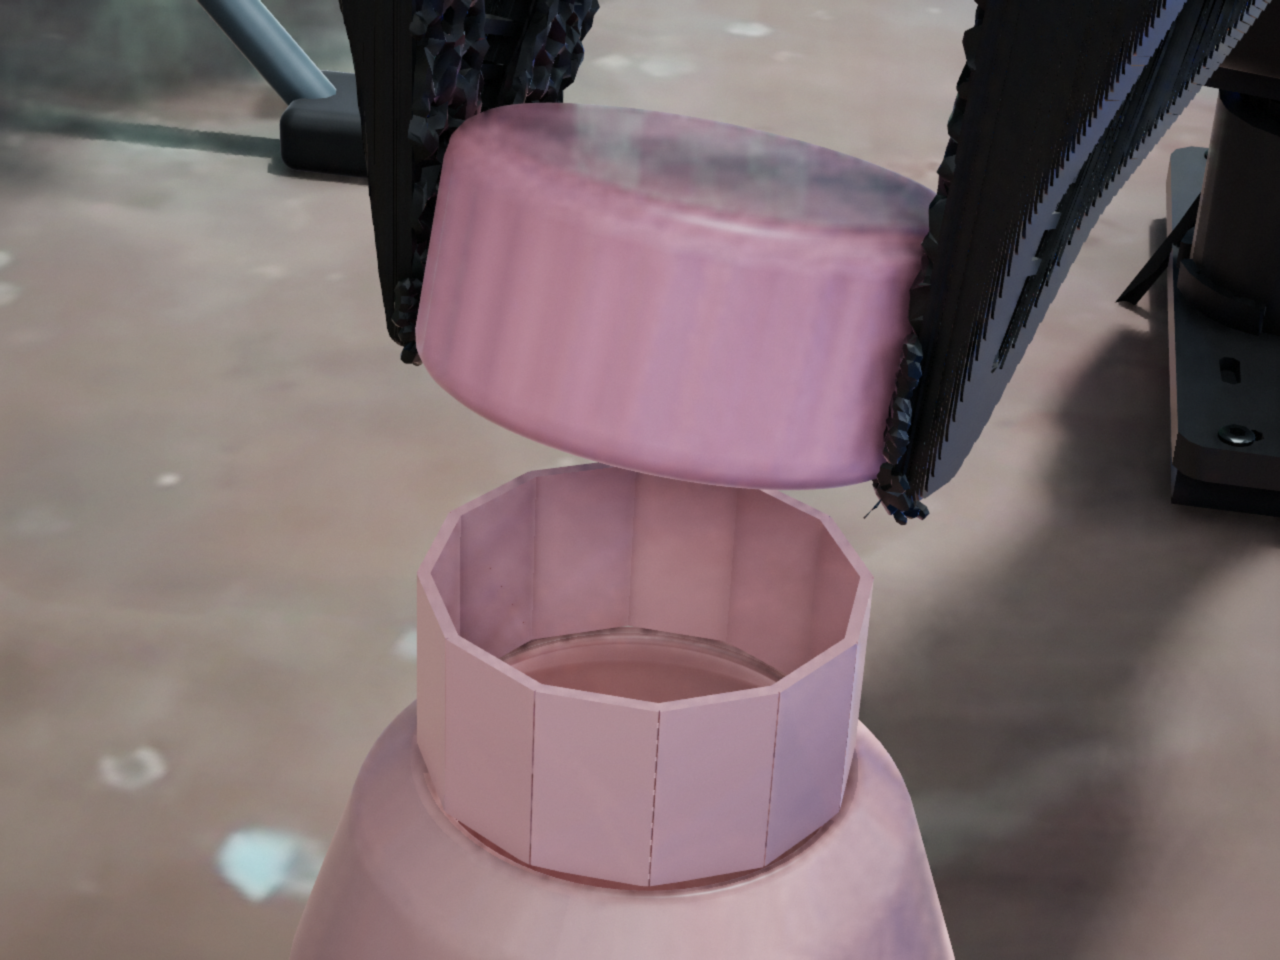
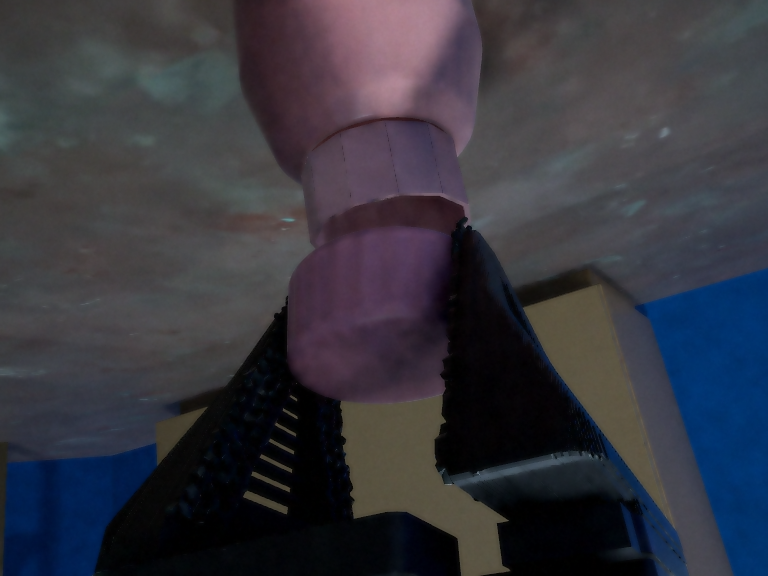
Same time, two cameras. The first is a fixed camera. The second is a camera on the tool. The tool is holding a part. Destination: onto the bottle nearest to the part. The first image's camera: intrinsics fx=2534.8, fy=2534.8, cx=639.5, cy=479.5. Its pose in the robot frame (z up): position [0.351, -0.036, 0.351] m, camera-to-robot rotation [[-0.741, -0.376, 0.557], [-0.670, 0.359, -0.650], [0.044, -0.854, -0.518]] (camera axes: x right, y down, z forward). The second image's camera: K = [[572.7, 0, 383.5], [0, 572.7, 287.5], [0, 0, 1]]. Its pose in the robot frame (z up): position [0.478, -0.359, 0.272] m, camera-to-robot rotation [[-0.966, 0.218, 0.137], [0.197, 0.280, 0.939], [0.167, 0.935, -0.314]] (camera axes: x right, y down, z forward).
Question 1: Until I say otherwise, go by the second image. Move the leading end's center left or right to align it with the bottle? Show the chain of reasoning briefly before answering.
Leading end at (386, 282), bottle at (391, 232)
Gap along the axis ≈ 16.9 mm
Pushed straight on, it lands at (376, 227)
Its miss has a component of 13.8 px left
Scale that way ≈ 3.46 px/mm
Offset = 13.8 / 3.46 = 4.0 mm
=> Right
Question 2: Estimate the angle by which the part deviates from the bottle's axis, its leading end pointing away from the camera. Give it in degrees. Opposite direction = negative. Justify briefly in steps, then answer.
If it were straight, the part would be seen about 71° from end-on
It's seen about 57° from end-on
Its tail end leans 71 - 57 = 14° toward the camera, so its leading end points away from the camera
=> 14
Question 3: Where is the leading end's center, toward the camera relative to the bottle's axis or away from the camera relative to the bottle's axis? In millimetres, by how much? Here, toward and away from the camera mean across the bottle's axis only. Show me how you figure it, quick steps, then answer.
The second image: leading end at (386, 282), bottle at (391, 232)
The first image: leading end at (667, 404), bottle at (646, 574)
Let g be the gap along the axis, d the offset away from the second image's camera, and s the offset to the right in the second image
s ≈ -4.0 mm
In the second image it looks 13.3 mm out along the axis: 0.92 g + 0.4 d + 0.01 s = 13.3
In the first image it looks 17.7 mm out along the axis: 0.84 g - 0.37 d - 0.4 s = 17.7
Solving: g = 16.8 mm, d = -5.3 mm
=> Toward, 5.3 mm
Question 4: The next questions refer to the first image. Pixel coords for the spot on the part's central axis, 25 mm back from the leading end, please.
(714, 170)
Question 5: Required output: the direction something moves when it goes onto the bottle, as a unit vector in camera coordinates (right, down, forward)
[-0.04, 0.85, 0.52]
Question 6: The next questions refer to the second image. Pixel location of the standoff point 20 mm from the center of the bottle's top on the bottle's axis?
(403, 296)
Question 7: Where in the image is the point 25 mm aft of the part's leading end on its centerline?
(394, 365)
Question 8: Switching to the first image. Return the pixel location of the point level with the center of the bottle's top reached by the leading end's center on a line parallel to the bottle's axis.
(659, 541)
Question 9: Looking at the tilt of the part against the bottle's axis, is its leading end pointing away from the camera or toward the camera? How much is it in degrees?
Toward, 13°
